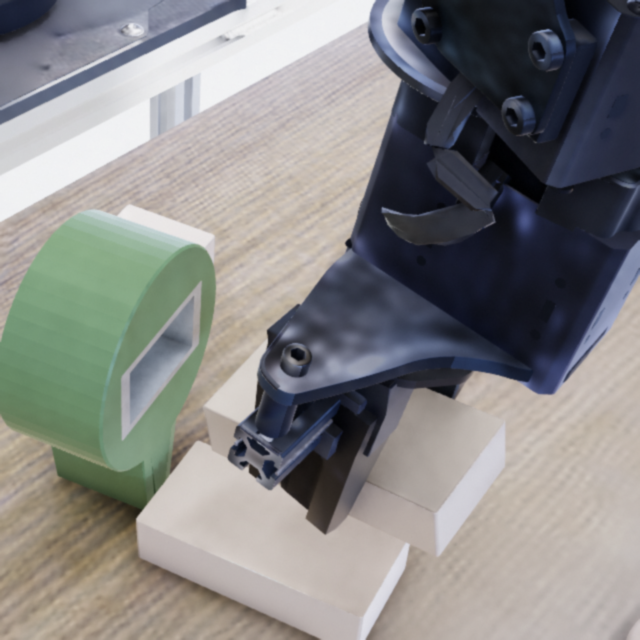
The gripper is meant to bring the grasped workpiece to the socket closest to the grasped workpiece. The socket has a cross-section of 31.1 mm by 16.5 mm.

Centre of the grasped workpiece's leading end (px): (244, 387)
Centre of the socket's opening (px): (162, 359)
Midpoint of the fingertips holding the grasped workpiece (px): (346, 450)
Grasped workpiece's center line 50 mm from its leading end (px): (431, 469)
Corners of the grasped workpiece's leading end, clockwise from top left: (277, 325), (284, 370), (210, 451), (201, 406)
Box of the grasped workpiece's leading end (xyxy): [201, 325, 284, 451]
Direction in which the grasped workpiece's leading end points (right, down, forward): [-0.83, -0.33, 0.46]
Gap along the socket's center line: 21.1 mm
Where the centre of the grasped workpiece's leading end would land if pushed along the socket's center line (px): (163, 357)

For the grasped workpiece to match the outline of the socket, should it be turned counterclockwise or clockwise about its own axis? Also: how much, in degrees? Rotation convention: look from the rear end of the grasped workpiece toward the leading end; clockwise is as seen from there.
Clockwise, 7 degrees

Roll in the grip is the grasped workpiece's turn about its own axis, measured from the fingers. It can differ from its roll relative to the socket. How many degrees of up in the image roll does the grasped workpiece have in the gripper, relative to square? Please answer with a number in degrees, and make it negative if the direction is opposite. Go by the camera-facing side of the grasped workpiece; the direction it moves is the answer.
-8

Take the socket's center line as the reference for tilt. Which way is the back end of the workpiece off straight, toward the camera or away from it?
Toward the camera, by 12°.

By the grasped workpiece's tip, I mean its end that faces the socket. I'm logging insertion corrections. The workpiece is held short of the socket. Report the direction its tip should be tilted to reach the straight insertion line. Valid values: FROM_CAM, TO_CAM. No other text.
TO_CAM

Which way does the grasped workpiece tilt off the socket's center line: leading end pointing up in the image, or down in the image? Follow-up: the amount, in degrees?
Up, 3 degrees

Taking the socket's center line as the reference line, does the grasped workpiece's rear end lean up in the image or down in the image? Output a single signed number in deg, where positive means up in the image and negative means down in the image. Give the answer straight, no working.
-3

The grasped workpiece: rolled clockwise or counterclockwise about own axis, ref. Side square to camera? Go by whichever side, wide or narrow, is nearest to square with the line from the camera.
Clockwise
